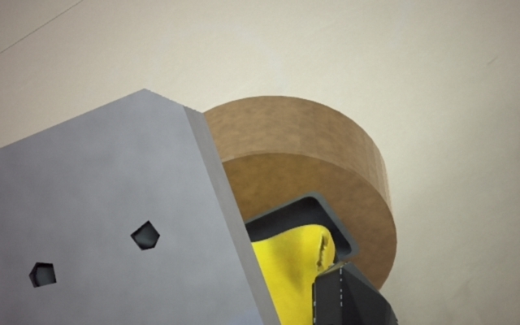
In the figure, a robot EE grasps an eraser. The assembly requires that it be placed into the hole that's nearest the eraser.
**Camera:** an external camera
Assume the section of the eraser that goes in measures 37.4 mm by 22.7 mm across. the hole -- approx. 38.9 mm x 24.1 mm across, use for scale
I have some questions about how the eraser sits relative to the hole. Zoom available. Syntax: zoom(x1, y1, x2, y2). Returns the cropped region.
zoom(100, 65, 360, 325)
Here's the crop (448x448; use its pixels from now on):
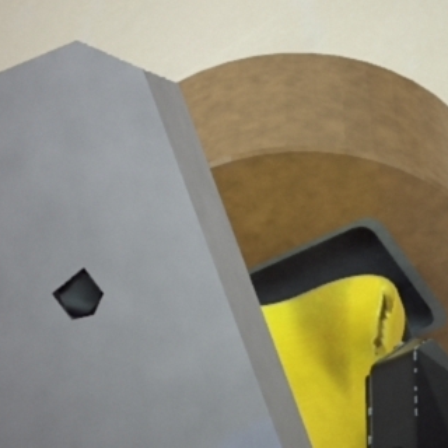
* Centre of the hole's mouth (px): x=297, y=319
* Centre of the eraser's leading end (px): x=299, y=343
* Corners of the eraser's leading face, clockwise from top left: x=183, y=317, x=375, y=263, x=412, y=368, x=225, y=420
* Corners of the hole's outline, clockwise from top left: x=155, y=316, x=368, y=220, x=438, y=321, x=229, y=412
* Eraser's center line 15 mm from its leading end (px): x=305, y=402
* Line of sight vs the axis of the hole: 41°
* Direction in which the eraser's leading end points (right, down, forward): [-0.06, -0.56, 0.82]
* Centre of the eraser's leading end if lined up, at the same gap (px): x=299, y=343
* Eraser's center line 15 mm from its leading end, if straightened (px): x=302, y=407
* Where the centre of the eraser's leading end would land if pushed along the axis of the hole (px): x=297, y=318
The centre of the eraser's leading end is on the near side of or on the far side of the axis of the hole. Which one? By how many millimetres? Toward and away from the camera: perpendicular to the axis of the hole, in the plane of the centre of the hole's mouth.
0.1 mm to the near side
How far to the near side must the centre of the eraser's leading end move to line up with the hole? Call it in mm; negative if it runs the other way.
-0.1
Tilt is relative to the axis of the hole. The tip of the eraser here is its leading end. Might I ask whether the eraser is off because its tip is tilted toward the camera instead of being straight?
No
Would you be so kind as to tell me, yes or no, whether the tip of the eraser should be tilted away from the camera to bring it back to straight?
No
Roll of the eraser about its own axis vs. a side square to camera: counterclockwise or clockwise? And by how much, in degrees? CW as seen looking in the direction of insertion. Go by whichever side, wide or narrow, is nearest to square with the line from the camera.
12° counterclockwise
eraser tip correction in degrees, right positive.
2
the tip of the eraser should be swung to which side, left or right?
right
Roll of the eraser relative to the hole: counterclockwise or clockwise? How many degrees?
12° clockwise
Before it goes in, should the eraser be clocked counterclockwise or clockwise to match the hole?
counterclockwise
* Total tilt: 4°
